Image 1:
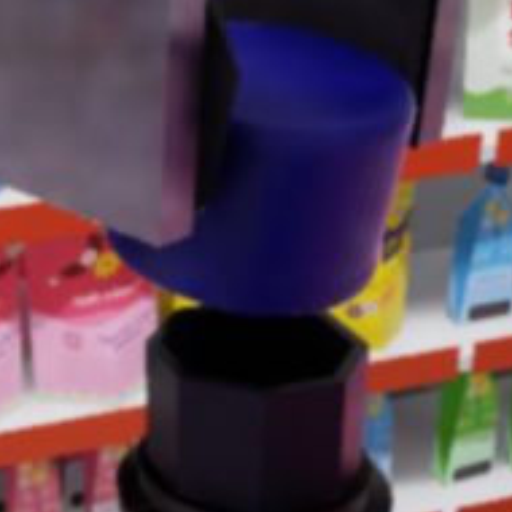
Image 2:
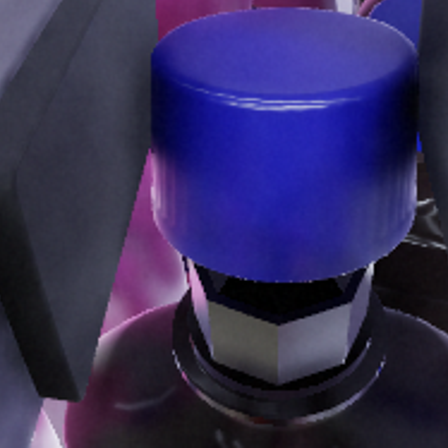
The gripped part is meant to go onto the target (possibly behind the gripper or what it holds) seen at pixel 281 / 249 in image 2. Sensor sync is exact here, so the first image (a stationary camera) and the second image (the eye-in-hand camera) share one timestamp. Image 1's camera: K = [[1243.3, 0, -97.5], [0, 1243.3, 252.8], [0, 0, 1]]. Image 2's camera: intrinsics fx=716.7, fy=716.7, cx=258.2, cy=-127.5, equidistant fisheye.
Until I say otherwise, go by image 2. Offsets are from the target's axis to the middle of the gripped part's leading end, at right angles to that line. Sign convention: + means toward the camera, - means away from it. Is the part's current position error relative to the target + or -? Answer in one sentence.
The error is +.

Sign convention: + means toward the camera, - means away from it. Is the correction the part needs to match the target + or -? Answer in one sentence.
The correction is -.

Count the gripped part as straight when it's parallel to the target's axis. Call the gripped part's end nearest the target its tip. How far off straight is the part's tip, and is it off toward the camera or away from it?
13°, toward the camera
